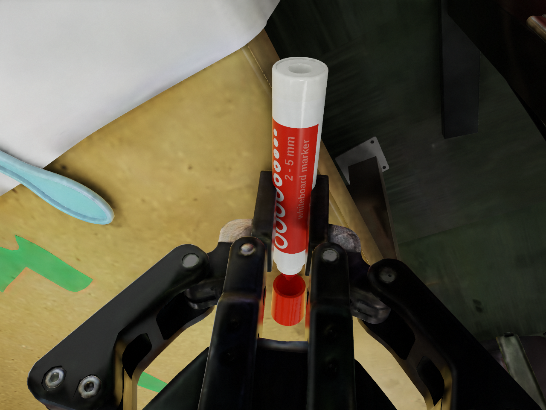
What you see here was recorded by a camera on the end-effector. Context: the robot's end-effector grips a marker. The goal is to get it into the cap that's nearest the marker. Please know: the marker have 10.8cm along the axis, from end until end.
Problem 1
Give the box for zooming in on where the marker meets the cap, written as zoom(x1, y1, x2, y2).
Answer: zoom(240, 210, 340, 310)
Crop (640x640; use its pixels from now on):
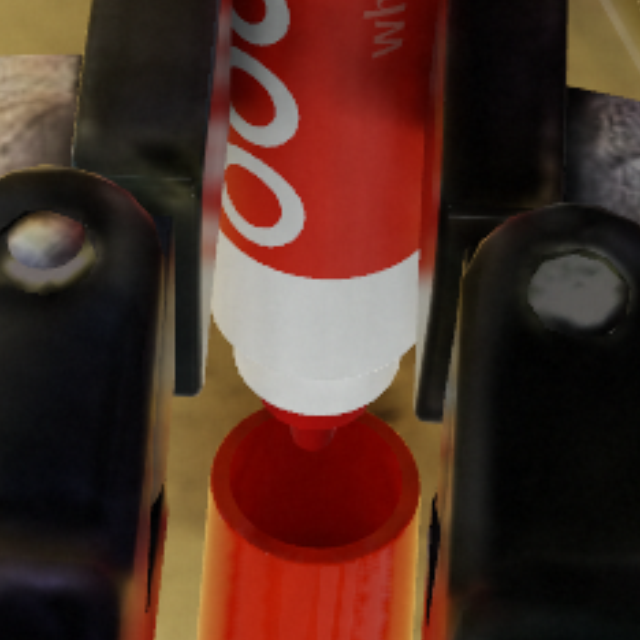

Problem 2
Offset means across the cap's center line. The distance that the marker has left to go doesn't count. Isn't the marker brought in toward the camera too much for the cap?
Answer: No

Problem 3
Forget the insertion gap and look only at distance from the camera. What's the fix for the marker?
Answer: Move it toward the camera.

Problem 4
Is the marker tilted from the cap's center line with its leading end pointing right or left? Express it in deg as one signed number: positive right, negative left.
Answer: 0

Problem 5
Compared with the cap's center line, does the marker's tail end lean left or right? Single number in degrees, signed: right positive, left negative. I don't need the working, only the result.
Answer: 0

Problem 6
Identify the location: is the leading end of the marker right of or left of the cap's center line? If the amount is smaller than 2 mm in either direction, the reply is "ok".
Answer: ok

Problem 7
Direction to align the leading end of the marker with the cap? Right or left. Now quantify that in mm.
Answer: 0.5 mm right

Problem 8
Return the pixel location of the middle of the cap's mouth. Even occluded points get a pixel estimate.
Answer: [315, 477]

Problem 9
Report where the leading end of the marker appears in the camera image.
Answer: [312, 434]

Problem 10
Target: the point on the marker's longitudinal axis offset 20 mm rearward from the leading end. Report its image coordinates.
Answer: [321, 260]

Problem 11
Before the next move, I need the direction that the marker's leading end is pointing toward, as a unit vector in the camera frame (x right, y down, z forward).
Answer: [-0.01, 0.76, 0.66]

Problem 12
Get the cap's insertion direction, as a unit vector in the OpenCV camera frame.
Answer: [-0.02, 0.76, 0.65]

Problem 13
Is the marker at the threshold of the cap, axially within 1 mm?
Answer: No

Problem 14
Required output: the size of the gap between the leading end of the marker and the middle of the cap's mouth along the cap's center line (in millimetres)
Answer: 2.8

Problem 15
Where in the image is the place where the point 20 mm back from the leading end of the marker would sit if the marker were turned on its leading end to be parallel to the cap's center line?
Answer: [324, 257]

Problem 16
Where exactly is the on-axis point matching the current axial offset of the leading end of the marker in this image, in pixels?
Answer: [317, 454]
